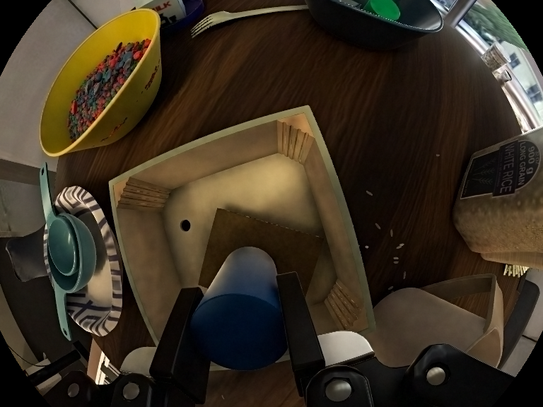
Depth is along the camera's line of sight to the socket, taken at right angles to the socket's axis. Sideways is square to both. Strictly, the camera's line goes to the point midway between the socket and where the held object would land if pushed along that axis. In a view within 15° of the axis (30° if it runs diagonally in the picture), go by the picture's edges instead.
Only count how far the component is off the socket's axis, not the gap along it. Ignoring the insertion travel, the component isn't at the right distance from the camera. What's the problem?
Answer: It's too close to the camera.

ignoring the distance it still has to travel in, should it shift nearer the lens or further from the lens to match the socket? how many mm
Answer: further from the lens, 6.0 mm

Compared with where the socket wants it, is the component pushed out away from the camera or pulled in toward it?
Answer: Pulled in

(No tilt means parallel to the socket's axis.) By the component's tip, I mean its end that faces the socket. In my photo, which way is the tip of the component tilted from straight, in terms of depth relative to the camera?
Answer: Toward the camera

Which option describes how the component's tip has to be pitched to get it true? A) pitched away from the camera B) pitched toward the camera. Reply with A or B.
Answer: A

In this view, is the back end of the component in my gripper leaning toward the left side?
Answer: No
